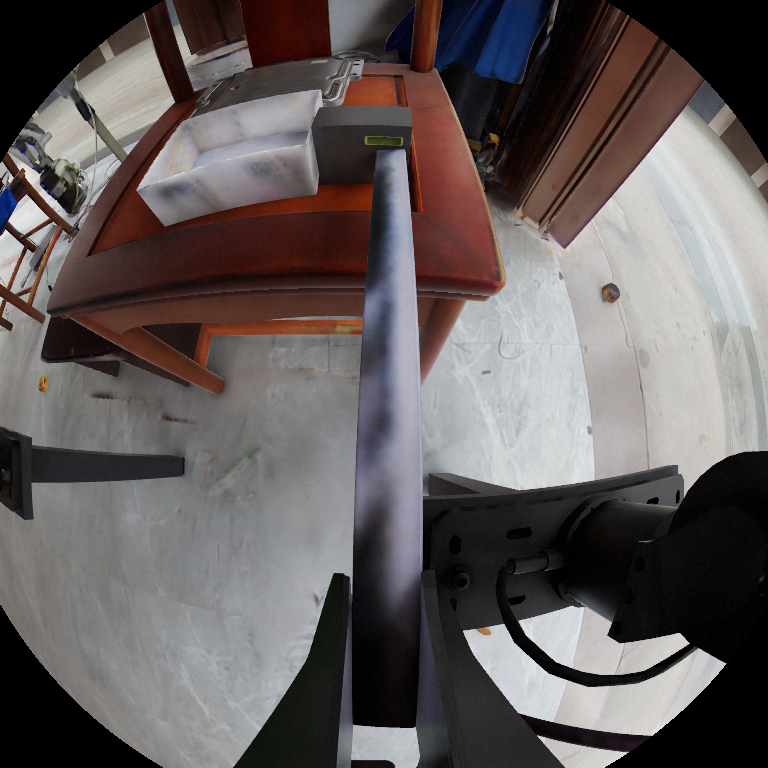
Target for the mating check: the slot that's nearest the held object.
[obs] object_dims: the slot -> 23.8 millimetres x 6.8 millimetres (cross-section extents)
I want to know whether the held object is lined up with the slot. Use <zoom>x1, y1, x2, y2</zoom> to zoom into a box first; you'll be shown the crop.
<zoom>340, 110, 460, 230</zoom>
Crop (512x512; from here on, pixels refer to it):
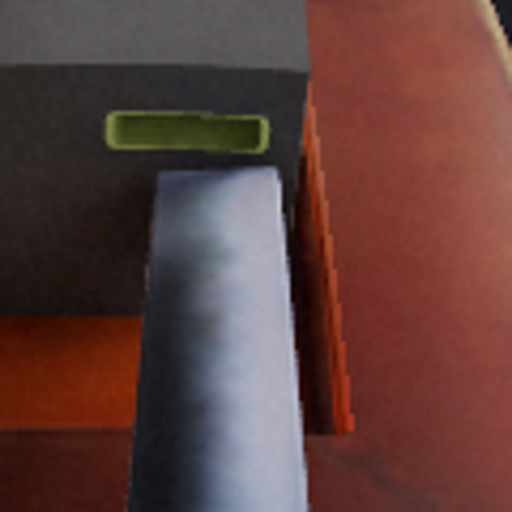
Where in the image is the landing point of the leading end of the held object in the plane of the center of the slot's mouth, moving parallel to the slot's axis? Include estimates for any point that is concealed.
[217, 173]
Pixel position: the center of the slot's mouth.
[187, 131]
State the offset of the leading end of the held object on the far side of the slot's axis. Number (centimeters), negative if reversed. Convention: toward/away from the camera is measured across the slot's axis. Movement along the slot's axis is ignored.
0.87
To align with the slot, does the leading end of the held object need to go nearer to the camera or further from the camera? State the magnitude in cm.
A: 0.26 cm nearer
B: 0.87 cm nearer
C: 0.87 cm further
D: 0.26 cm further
B
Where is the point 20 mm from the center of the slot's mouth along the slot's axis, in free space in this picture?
[184, 195]
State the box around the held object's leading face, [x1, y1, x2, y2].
[155, 167, 278, 188]
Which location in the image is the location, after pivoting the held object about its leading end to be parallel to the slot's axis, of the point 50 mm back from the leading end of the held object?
[213, 364]
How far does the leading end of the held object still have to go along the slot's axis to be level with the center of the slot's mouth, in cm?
0.13 cm
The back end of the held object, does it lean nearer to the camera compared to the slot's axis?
Yes
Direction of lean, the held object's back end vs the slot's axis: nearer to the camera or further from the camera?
Nearer
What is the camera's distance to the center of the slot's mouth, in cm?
23.1 cm
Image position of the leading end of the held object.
[217, 177]
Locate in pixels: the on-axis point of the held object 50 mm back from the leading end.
[217, 310]
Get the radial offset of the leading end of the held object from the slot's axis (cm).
1.01 cm
